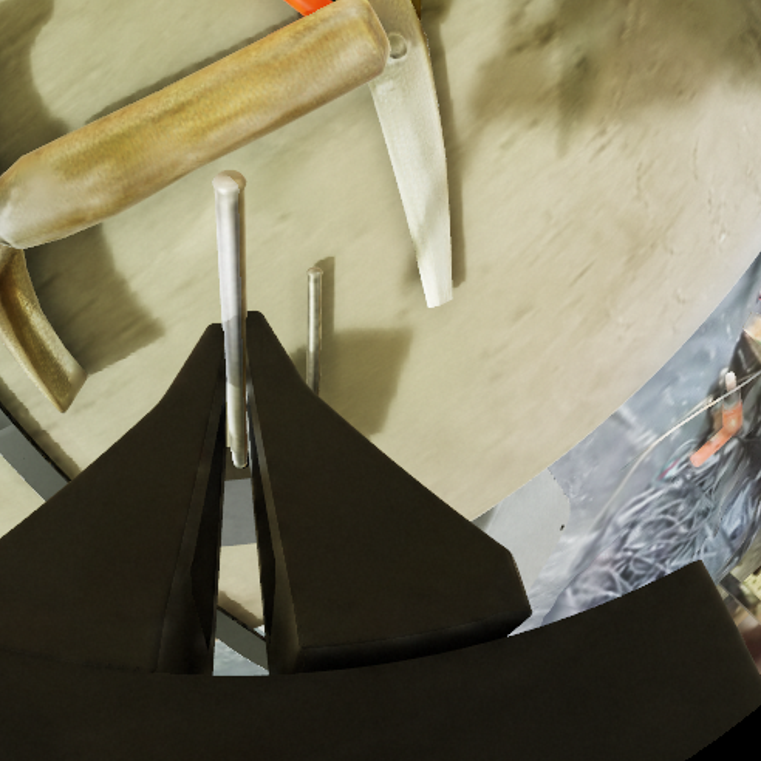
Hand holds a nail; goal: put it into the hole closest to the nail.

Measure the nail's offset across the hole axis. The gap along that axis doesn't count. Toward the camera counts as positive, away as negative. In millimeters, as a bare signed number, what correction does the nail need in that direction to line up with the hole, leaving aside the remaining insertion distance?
-9.6

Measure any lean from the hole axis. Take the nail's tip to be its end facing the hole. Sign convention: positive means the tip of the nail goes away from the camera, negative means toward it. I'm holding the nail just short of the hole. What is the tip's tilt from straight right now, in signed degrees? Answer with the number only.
15

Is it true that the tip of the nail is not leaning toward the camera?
Yes

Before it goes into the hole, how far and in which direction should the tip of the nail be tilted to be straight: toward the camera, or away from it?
15° toward the camera
